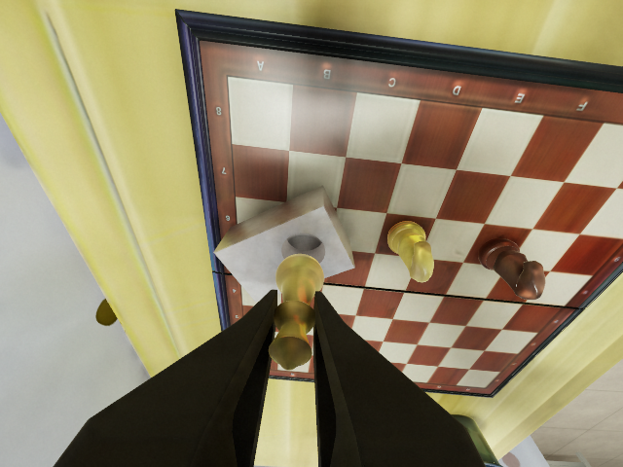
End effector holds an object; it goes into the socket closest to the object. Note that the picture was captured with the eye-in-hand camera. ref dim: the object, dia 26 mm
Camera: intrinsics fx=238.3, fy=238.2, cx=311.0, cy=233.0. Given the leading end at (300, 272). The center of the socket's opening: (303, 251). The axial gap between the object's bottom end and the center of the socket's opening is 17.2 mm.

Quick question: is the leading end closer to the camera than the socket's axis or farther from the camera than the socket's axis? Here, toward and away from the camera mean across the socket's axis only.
farther
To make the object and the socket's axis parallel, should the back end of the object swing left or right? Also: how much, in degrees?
1° right
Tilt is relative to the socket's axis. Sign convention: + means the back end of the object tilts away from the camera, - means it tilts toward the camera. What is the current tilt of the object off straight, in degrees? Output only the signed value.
-6
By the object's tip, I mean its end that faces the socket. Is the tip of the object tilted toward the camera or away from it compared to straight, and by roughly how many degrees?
Away from the camera, 6°
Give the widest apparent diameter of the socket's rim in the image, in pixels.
44
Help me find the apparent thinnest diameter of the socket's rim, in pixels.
36
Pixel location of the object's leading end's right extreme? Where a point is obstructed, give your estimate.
(322, 274)
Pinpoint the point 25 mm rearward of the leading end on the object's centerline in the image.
(296, 303)
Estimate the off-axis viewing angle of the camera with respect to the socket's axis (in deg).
36
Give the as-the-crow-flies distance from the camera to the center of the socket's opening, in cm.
14.6 cm
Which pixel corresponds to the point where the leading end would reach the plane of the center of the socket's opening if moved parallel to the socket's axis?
(302, 254)
